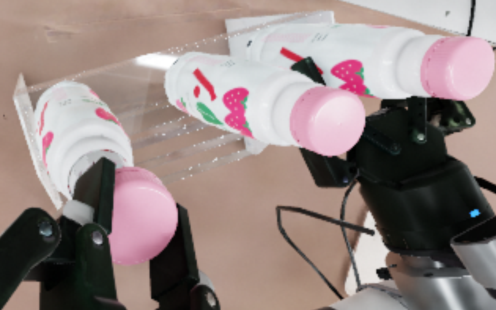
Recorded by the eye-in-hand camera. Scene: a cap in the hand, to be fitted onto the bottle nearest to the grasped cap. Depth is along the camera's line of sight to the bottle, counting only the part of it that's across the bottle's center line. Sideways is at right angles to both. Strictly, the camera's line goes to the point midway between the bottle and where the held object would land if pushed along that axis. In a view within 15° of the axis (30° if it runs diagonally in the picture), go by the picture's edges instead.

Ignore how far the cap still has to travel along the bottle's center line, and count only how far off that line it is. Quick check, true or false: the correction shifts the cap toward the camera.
True
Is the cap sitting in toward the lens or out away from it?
out
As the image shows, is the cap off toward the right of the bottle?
Yes
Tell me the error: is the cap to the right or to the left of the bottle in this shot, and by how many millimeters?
To the right, 5.2 millimeters
